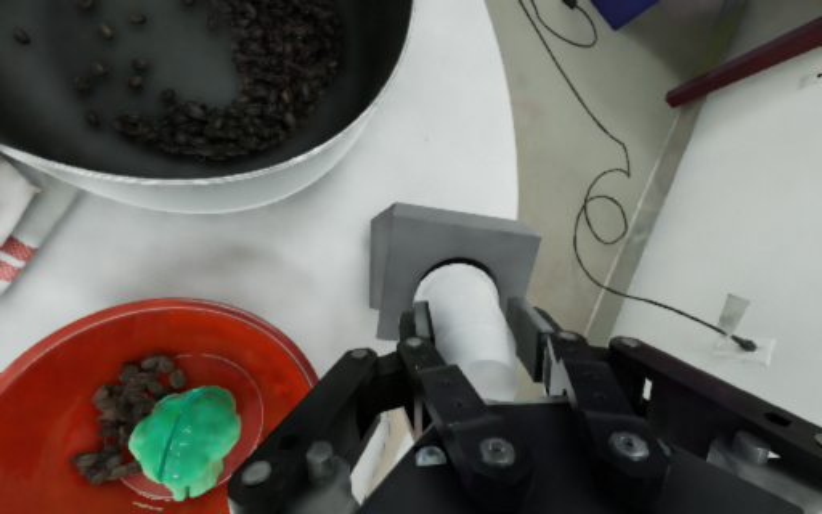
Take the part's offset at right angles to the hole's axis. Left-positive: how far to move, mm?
-2.0 mm

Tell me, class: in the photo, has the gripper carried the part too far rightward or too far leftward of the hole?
It has carried it too far leftward.

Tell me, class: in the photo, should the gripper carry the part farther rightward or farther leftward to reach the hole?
It should carry it farther rightward.

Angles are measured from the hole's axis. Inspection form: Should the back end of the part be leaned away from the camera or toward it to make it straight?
The back end should be leaned 3° toward the camera.

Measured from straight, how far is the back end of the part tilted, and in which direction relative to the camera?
3°, away from the camera

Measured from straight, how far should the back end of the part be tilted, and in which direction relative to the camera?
3°, toward the camera
